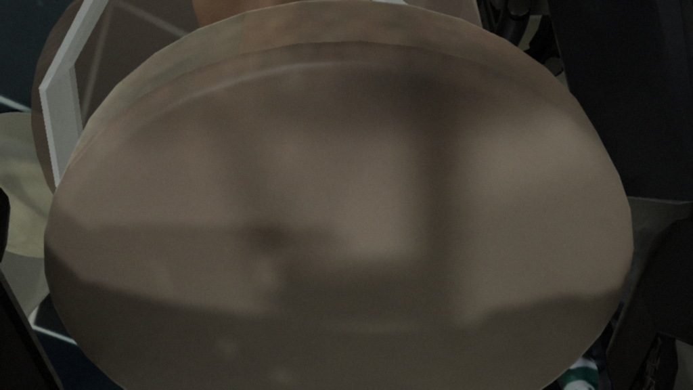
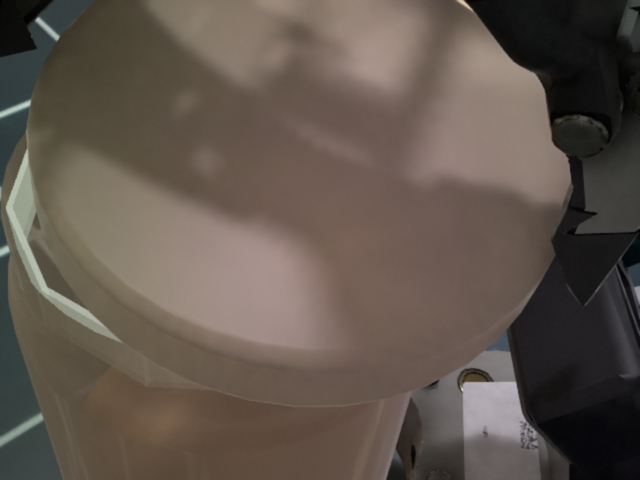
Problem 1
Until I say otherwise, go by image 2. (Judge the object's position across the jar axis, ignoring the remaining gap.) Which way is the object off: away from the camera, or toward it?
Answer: toward
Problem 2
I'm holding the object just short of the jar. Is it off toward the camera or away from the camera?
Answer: It's off toward the camera.
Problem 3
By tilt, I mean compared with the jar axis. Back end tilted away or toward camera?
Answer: toward
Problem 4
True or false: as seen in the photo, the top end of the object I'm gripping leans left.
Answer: False
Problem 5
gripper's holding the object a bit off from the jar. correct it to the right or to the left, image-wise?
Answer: to the left
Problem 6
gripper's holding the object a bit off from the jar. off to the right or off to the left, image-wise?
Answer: to the right
